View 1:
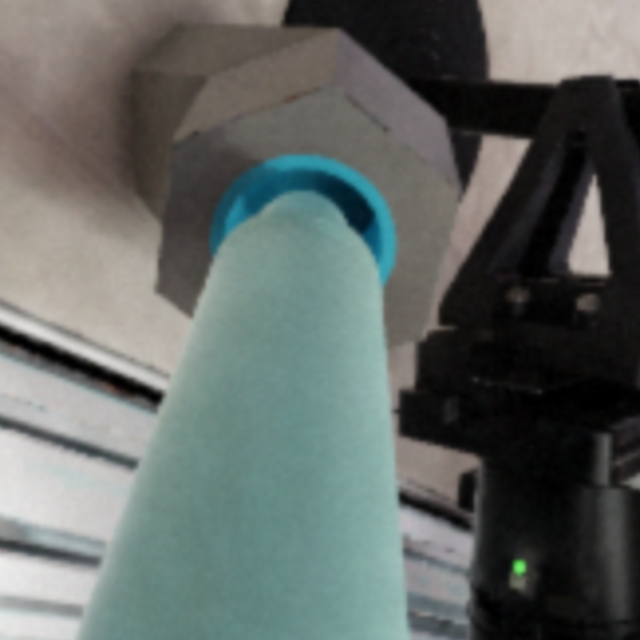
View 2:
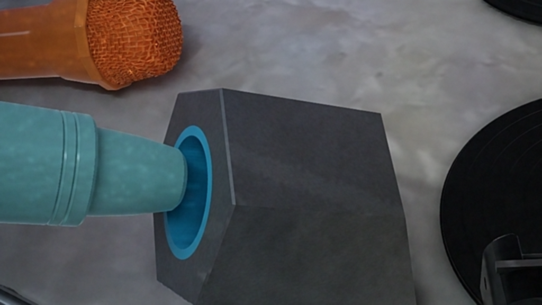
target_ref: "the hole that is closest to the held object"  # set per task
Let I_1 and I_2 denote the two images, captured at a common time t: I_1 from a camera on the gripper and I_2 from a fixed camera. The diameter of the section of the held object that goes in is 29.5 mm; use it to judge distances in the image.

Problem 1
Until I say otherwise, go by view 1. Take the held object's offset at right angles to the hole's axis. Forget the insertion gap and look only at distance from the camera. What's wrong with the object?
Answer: Too close to the camera.

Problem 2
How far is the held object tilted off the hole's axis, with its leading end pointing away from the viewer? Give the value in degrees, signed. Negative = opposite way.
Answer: 1

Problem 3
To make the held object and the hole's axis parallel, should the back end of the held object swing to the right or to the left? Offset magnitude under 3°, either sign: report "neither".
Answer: neither
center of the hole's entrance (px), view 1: x=302, y=244
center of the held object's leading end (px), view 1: x=302, y=230
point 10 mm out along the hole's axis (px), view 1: x=299, y=265
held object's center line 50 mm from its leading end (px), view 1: x=285, y=352
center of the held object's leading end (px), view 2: x=178, y=179
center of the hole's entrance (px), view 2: x=185, y=191
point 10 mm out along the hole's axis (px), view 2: x=150, y=189
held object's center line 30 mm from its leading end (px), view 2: x=68, y=168
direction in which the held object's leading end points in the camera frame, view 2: [0.89, 0.11, 0.45]
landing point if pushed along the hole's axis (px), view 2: x=184, y=180
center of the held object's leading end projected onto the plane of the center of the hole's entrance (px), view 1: x=303, y=226

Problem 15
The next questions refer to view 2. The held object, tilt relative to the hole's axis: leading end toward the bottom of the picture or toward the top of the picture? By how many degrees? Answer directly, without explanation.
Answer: down, 1°

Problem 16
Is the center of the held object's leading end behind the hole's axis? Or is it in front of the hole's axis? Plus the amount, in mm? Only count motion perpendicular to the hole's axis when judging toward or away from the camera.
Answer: behind, 2.2 mm

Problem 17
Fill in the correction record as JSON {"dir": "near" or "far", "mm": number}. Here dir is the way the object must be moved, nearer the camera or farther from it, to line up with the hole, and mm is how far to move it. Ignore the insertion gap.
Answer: {"dir": "near", "mm": 2.2}
